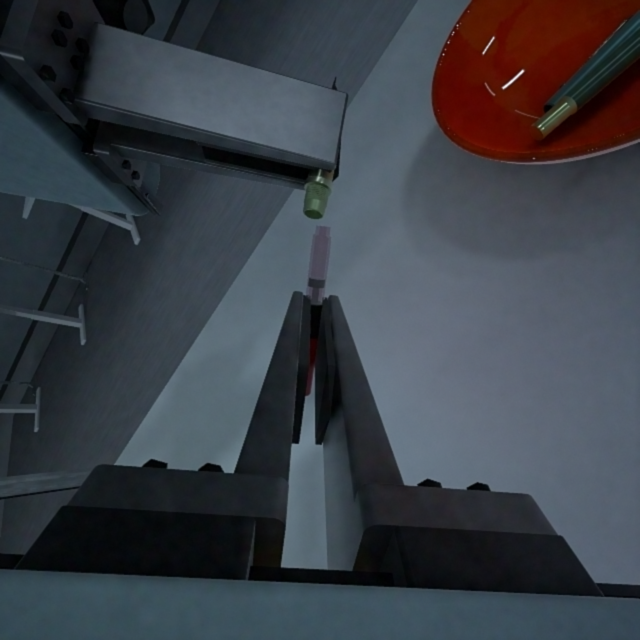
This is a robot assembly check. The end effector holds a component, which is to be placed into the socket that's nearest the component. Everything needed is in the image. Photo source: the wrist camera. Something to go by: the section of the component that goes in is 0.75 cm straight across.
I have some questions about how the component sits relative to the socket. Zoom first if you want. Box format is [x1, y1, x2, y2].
[250, 190, 400, 340]
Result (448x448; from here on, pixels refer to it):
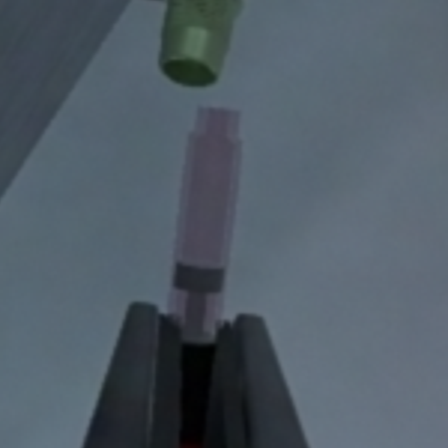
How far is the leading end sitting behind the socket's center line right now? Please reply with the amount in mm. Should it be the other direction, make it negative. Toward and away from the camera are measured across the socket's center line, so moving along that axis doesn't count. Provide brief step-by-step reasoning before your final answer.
Leading end at (219, 108), socket at (188, 73)
Gap along the axis ≈ 5.6 mm
Pushed straight in, it lands at (227, 66)
Its miss has a component of 14.9 px toward the viewer
Scale that way ≈ 3.57 px/mm
Offset = 14.9 / 3.57 = 4.2 mm
=> -4.2
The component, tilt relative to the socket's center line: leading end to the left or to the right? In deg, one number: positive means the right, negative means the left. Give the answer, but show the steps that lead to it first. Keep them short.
Leading end at (219, 108)
30 mm back along its center line: (192, 338)
If it were straight, that would be at (175, 340)
The difference has a component of 19.0 px to the right
At about 7.82 px/mm, that's 19.0 / 7.82 = 2.4 mm
Its rear end leans asin(2.4 / 30) = 5° that way, so its leading end points to the left
=> -5
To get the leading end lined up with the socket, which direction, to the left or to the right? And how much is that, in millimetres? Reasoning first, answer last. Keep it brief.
Leading end at (219, 108), socket at (188, 73)
Gap along the axis ≈ 5.6 mm
Pushed straight in, it lands at (227, 66)
Its miss has a component of 36.7 px to the right
Scale that way ≈ 7.83 px/mm
Offset = 36.7 / 7.83 = 4.7 mm
=> 4.7 mm left
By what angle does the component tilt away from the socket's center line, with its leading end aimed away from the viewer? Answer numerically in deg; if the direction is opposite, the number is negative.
-24
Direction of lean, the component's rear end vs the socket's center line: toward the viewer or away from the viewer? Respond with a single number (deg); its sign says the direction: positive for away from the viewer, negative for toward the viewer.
24
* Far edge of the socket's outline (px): (187, 85)
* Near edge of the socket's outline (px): (190, 60)
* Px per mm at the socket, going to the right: 7.7
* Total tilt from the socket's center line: 25°
